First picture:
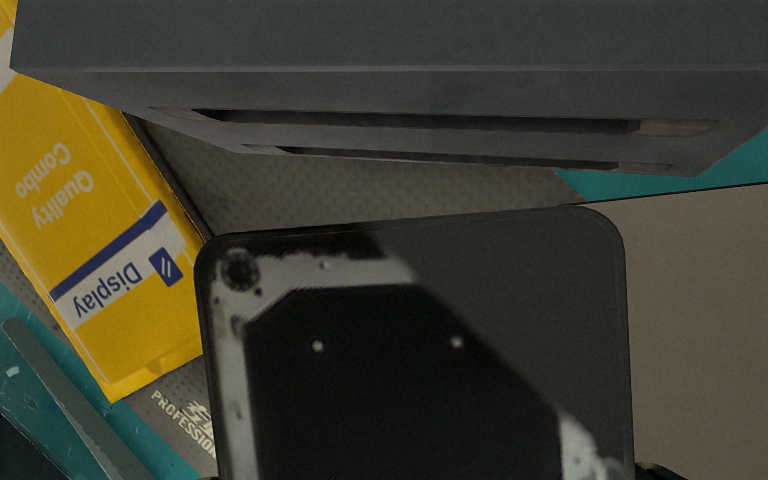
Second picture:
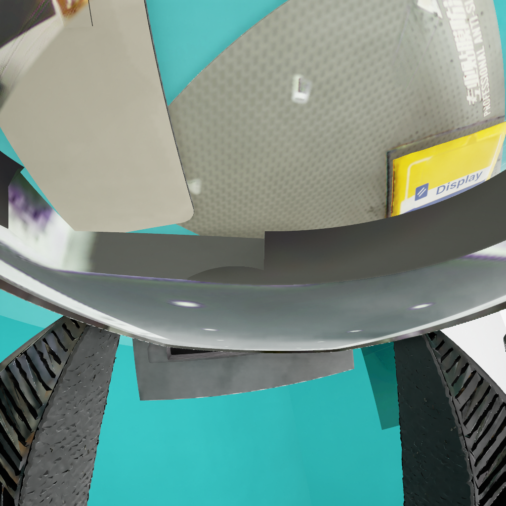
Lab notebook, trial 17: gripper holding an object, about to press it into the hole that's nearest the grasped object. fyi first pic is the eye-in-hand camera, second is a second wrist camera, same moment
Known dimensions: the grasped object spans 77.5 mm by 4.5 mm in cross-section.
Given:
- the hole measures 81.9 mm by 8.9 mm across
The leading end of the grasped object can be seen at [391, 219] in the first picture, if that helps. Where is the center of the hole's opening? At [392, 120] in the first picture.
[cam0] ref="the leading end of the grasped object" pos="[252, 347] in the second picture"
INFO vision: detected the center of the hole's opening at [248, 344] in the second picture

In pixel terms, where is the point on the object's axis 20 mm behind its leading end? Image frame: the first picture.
[400, 327]
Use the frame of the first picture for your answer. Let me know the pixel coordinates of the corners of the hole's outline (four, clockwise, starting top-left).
[188, 108], [645, 119], [637, 134], [216, 121]
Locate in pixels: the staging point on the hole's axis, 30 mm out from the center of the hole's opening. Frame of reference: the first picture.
[374, 286]
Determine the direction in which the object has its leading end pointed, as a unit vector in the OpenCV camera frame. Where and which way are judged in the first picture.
[-0.09, -0.99, -0.10]
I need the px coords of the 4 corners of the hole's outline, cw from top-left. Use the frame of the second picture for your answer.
[165, 342], [319, 325], [321, 341], [167, 360]
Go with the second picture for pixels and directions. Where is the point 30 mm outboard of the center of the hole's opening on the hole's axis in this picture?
[263, 351]
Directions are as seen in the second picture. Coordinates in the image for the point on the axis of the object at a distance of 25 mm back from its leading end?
[255, 344]
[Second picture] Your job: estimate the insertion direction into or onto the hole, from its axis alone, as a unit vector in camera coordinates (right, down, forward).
[-0.22, 0.24, 0.95]
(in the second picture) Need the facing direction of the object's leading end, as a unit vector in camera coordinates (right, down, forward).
[-0.05, 0.40, 0.91]
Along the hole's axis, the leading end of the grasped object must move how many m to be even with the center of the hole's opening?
0.0178 m
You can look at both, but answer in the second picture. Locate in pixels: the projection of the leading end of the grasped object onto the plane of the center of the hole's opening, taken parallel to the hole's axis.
[244, 344]
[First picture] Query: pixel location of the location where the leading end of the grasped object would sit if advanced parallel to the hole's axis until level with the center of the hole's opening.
[402, 121]
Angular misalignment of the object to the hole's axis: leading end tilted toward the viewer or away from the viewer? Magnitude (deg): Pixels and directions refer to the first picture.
7° toward
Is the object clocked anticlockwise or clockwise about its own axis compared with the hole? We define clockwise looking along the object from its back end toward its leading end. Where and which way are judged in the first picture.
clockwise
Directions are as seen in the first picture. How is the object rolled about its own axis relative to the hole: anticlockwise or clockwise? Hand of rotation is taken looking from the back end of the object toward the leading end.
clockwise
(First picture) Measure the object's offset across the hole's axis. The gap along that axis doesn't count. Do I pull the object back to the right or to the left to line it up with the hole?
left
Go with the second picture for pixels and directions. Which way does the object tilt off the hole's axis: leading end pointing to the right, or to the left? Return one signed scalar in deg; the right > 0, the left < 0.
10
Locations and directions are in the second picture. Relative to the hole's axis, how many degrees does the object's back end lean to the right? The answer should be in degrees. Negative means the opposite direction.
-10
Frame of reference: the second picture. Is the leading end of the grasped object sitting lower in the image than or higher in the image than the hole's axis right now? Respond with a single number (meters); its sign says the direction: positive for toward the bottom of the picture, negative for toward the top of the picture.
-0.0003
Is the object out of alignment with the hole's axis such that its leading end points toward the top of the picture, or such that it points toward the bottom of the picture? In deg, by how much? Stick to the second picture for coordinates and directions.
9° down
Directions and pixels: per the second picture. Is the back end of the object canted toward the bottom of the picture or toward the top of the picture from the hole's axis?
up
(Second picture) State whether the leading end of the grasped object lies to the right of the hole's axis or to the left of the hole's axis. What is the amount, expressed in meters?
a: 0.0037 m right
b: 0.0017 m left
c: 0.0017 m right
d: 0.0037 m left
b
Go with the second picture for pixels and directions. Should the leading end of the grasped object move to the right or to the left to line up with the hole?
right
